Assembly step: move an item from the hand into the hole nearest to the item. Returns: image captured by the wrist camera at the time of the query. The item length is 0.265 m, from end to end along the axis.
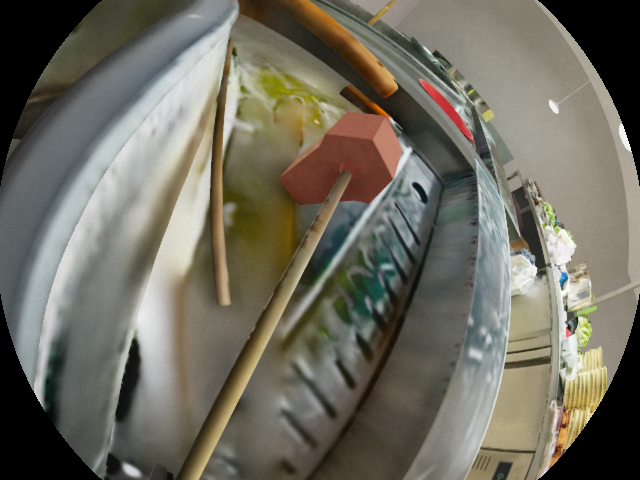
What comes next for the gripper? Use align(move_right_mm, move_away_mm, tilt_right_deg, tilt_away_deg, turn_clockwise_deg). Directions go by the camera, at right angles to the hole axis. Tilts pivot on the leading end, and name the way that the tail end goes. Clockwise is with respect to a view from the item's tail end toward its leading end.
align(0.4, -1.5, -1, -1, 0)
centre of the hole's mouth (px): [349, 171]
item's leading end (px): [347, 173]
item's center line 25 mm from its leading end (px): [326, 211]
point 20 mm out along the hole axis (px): [333, 199]
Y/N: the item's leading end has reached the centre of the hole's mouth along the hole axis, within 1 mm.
yes
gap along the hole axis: 0.5 mm
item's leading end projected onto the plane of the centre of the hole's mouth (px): [347, 173]
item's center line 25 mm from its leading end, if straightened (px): [325, 210]
